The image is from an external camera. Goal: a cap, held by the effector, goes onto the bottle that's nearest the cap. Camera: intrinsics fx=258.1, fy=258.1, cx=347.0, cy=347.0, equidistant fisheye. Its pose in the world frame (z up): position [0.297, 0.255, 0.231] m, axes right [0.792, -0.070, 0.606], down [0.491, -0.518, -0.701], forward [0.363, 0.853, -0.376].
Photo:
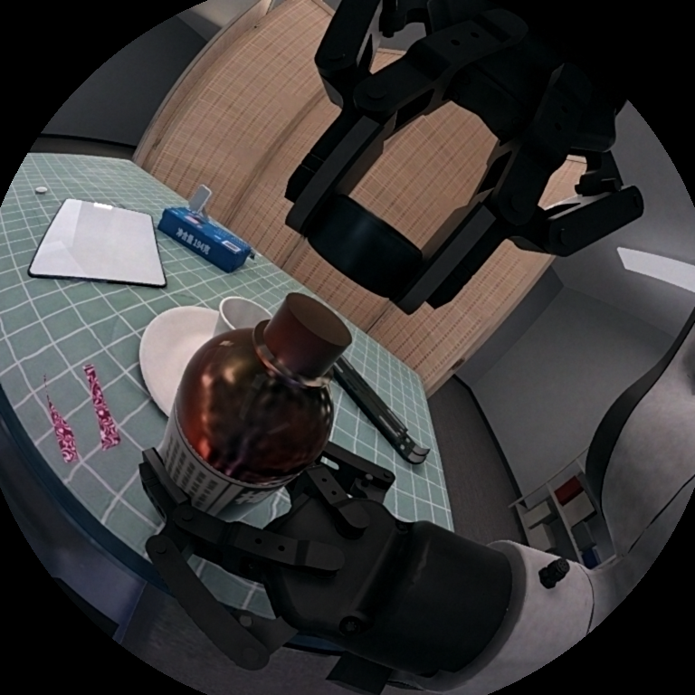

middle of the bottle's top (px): (320, 317)
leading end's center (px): (350, 265)
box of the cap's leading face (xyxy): [306, 236, 390, 298]
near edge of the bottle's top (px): (311, 331)
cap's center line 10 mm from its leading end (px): (370, 239)
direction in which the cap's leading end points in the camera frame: [-0.58, 0.69, 0.43]
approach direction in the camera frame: [-0.61, 0.70, 0.38]
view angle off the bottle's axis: 69 degrees
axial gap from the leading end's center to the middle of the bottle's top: 18.1 mm
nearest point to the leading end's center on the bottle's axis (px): (356, 271)
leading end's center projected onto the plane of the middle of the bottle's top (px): (315, 310)
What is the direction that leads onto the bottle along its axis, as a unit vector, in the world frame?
[0.00, 0.00, -1.00]
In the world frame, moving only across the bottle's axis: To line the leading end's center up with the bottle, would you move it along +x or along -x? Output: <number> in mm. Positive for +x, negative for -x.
2.0
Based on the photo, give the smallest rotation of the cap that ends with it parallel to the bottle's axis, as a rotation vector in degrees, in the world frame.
[-3, 2, 0]
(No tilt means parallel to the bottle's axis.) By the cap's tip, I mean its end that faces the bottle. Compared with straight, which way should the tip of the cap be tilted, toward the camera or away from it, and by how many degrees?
Toward the camera, 3°
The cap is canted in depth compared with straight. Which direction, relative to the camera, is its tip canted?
Away from the camera
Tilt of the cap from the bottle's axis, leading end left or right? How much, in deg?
2 degrees right
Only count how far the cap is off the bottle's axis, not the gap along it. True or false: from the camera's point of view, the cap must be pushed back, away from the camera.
False
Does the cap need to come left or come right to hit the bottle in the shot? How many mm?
Right, 2.6 mm
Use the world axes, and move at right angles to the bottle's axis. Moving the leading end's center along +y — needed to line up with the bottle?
no
